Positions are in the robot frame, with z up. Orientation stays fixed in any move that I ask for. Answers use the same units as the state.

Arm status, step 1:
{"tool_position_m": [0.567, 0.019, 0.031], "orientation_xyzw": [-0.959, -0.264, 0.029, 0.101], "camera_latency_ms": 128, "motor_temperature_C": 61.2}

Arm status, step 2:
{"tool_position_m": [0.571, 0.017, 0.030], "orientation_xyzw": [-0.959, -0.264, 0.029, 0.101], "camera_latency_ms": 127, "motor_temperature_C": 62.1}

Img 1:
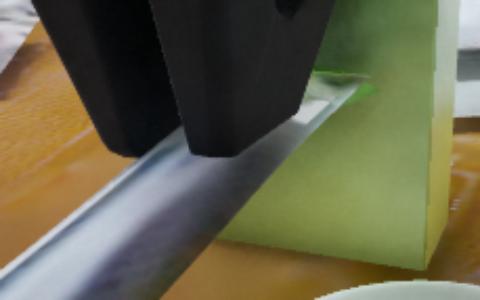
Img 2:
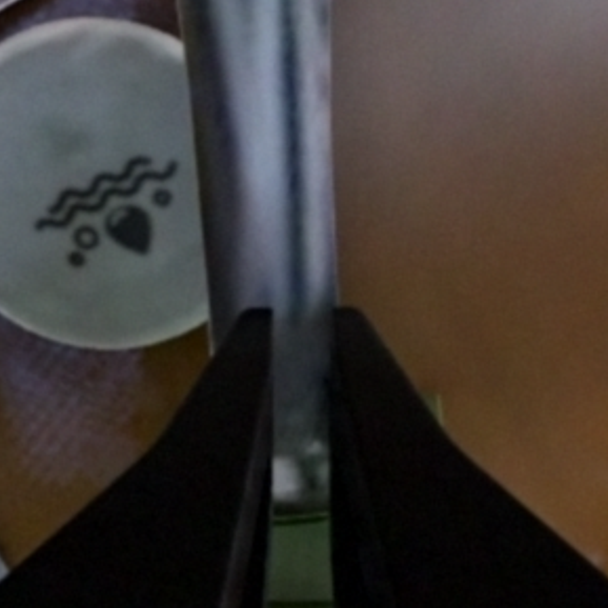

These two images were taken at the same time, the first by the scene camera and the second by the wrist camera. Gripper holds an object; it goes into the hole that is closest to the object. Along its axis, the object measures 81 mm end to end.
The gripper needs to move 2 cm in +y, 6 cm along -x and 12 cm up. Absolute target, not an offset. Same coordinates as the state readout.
[0.511, 0.037, 0.150]
